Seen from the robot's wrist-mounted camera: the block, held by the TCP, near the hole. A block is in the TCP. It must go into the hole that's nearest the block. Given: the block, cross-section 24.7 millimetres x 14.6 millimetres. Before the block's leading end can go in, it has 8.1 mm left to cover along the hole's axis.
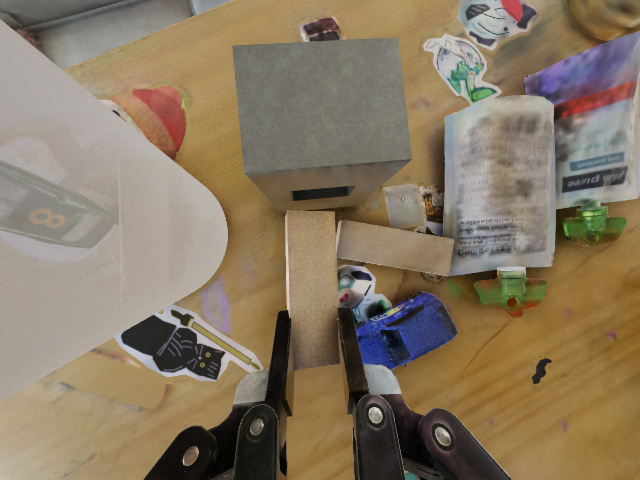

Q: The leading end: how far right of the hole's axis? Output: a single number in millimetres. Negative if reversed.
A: -7.7
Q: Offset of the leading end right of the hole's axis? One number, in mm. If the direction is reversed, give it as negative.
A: -7.7
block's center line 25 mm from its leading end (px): [310, 260]
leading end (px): [309, 213]
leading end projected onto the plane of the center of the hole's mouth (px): [307, 198]
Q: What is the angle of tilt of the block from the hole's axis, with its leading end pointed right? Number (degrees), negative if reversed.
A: +4
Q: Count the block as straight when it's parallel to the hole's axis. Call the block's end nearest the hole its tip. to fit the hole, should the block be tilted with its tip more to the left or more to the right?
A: left
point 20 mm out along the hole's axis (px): [326, 233]
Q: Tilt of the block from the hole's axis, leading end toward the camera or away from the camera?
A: away
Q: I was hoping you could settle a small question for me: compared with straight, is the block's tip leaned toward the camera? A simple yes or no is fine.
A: No
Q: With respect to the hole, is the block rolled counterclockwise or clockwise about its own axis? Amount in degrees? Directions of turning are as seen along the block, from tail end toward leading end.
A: 10 degrees clockwise
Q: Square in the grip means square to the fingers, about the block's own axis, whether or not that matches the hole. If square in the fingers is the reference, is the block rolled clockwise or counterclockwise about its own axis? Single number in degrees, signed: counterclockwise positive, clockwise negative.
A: -12
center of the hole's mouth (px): [322, 193]
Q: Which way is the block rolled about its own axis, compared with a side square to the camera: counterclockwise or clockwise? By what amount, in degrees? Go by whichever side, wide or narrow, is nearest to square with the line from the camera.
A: 10 degrees clockwise
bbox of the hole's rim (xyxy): [289, 185, 356, 201]
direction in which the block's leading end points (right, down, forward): [-0.04, -1.00, 0.09]
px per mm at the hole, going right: 2.0
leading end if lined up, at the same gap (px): [323, 209]
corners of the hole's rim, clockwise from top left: [289, 191], [356, 185], [348, 196], [293, 201]
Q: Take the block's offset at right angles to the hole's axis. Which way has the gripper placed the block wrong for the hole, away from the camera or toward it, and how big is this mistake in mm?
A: Away from the camera, 7.8 mm.
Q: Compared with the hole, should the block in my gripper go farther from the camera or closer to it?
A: It should go closer to the camera.
